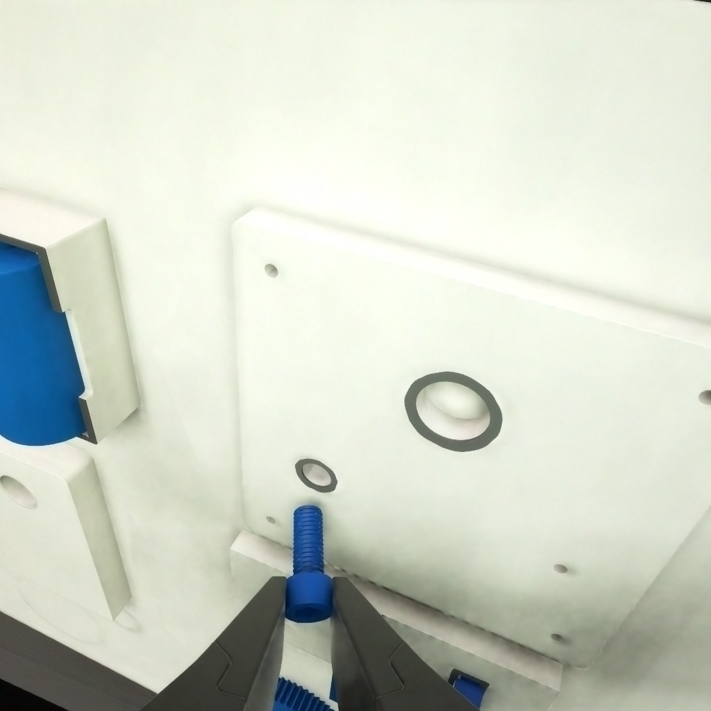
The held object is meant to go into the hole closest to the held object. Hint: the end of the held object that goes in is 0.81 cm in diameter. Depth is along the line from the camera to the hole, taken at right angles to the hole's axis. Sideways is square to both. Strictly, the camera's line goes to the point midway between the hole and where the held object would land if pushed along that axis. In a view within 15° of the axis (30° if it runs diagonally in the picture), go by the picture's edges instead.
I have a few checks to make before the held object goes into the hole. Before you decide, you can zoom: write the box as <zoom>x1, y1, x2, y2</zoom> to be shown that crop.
<zoom>200, 460, 420, 680</zoom>
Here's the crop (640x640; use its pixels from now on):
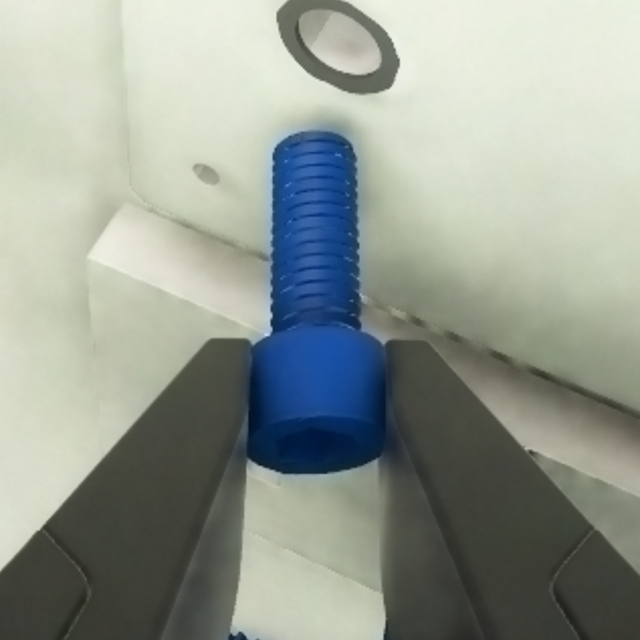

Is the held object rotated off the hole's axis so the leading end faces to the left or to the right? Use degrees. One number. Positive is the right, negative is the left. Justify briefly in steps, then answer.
Leading end at (314, 152)
20 mm back along its center line: (316, 355)
If it were straight, that would be at (216, 322)
The difference has a component of 103.1 px to the right
At about 11.35 px/mm, that's 103.1 / 11.35 = 9.1 mm
Its rear end leans asin(9.1 / 20) = 27° that way, so its leading end points to the left
Final answer: -27

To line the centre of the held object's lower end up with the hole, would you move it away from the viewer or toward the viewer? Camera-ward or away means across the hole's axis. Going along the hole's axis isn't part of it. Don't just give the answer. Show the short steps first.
Leading end at (314, 152), hole at (337, 44)
Gap along the axis ≈ 5.4 mm
Pushed straight in, it lands at (337, 112)
Its miss has a component of 57.8 px away from the viewer
Scale that way ≈ 6.17 px/mm
Offset = 57.8 / 6.17 = 9.4 mm
Final answer: Toward

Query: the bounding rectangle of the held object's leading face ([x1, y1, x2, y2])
[272, 130, 356, 174]

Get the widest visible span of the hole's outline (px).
95

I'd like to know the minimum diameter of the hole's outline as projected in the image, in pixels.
58

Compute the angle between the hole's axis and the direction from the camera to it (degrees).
53

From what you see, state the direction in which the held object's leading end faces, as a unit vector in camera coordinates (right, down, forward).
[-0.07, -0.70, 0.71]
